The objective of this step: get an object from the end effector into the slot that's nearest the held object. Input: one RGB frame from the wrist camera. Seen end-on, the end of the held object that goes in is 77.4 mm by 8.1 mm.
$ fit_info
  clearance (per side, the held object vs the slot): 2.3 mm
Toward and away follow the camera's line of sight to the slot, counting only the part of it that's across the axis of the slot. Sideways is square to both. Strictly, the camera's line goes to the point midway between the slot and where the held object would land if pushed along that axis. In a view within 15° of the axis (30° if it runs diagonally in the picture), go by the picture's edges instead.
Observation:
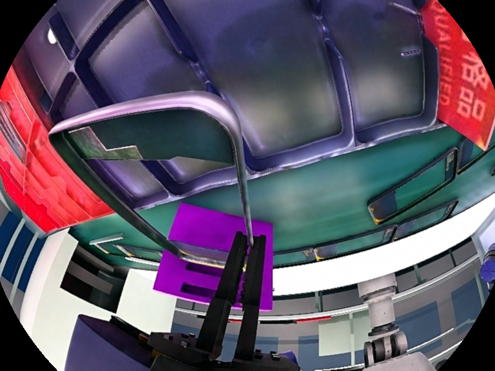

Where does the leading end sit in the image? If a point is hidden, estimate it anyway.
(217, 263)
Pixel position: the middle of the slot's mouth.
(221, 271)
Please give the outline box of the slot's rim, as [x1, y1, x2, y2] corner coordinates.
[185, 260, 255, 282]
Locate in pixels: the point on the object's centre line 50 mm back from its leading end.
(203, 250)
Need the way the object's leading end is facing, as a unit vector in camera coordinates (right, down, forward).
[0.06, 0.58, 0.81]
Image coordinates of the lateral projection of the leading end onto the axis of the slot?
(225, 264)
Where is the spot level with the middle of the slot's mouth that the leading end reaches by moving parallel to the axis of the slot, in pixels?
(213, 271)
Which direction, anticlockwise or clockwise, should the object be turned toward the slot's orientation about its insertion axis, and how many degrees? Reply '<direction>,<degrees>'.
anticlockwise,4
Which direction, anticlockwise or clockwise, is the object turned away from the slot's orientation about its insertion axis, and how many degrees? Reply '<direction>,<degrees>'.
clockwise,4
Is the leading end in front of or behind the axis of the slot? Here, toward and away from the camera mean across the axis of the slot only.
in front
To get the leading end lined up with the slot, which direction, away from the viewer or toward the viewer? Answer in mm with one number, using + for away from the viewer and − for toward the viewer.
+4
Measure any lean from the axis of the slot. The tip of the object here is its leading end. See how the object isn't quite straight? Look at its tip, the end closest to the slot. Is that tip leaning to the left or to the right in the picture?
Right
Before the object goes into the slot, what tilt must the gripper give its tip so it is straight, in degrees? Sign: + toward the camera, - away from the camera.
+15°
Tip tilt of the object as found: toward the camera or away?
As found, the tip is tilted 15° away from the camera.
